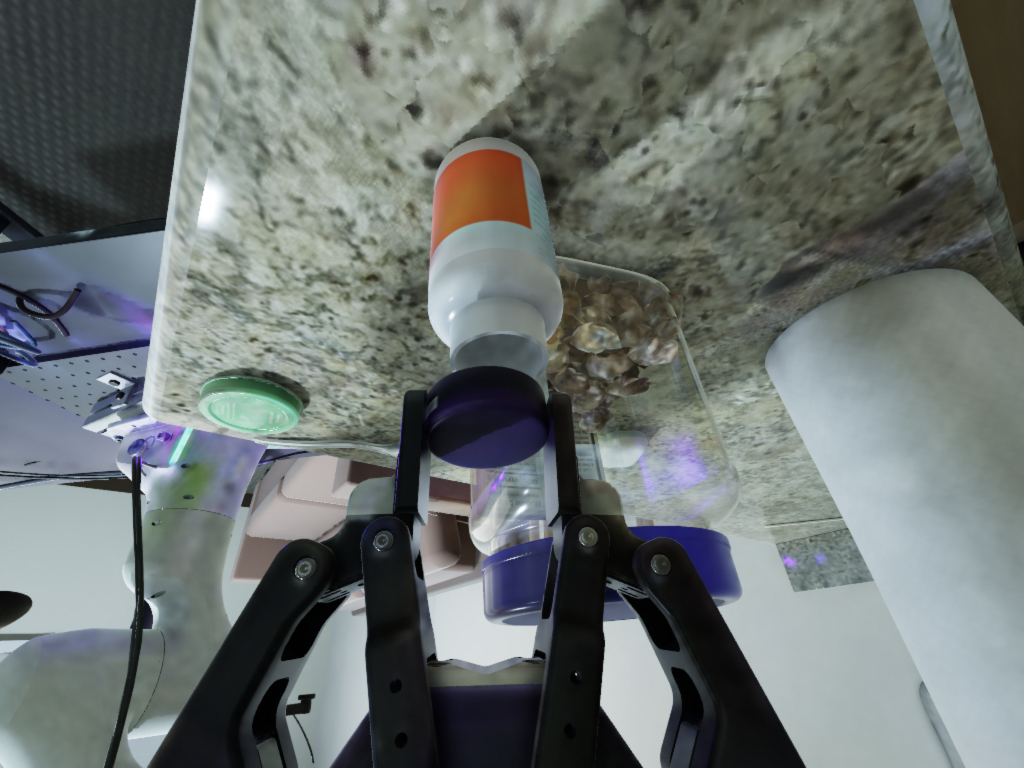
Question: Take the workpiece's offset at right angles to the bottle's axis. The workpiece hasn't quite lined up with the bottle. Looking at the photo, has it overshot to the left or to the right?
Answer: It has overshot to the left.
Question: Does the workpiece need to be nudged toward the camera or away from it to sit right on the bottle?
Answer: Toward it
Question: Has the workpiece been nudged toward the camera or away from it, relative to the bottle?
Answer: Away from it
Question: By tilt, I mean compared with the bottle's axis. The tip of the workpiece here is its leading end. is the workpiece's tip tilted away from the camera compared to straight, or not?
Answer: yes
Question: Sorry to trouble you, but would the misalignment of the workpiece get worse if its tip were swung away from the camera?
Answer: Yes
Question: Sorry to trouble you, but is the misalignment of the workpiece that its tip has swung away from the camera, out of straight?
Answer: Yes
